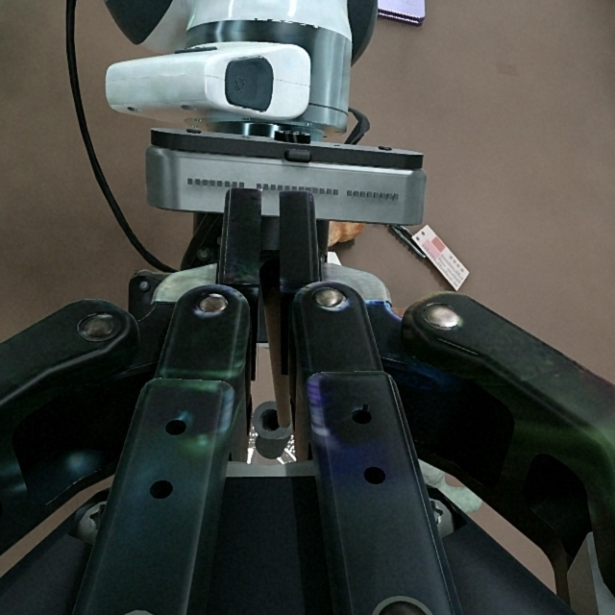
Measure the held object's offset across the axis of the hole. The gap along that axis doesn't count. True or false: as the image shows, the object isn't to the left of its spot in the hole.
True
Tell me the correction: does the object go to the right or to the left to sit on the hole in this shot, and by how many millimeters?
To the left, 10 millimeters
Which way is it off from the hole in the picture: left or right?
Right
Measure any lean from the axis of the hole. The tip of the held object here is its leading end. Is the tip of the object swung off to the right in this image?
No.
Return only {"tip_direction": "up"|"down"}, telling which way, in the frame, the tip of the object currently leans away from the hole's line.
{"tip_direction": "down"}
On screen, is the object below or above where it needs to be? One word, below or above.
below
